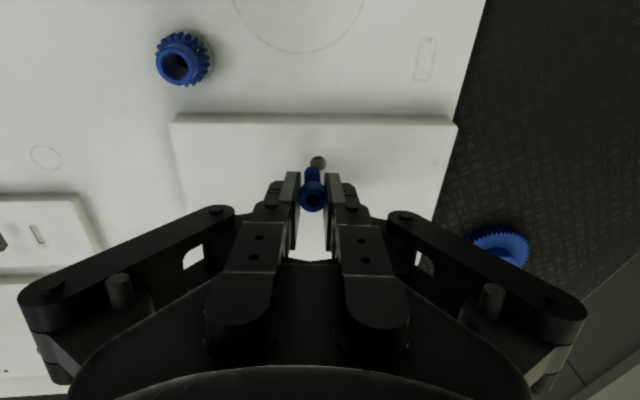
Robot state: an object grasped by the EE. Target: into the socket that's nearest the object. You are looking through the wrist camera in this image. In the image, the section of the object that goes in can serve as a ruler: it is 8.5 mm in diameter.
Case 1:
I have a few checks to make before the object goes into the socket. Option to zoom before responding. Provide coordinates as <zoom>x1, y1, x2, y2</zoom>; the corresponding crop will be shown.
<zoom>250, 120, 350, 220</zoom>
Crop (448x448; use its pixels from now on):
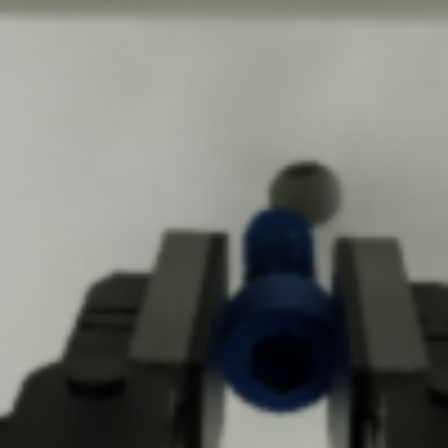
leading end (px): (278, 236)
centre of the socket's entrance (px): (306, 196)
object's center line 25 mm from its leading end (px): (281, 344)
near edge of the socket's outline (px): (300, 163)
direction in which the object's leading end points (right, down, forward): [-0.03, -0.52, 0.85]
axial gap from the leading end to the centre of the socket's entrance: 7 mm
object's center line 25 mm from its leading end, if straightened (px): (294, 352)
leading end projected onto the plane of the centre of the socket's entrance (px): (274, 208)
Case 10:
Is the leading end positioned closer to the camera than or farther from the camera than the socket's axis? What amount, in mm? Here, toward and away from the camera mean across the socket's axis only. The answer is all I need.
farther, 1 mm
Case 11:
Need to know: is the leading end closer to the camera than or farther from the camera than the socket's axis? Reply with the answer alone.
farther
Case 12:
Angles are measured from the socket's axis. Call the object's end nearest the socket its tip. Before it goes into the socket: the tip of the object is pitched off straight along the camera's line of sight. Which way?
Away from the lens
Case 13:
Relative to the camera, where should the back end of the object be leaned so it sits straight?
Away from the camera
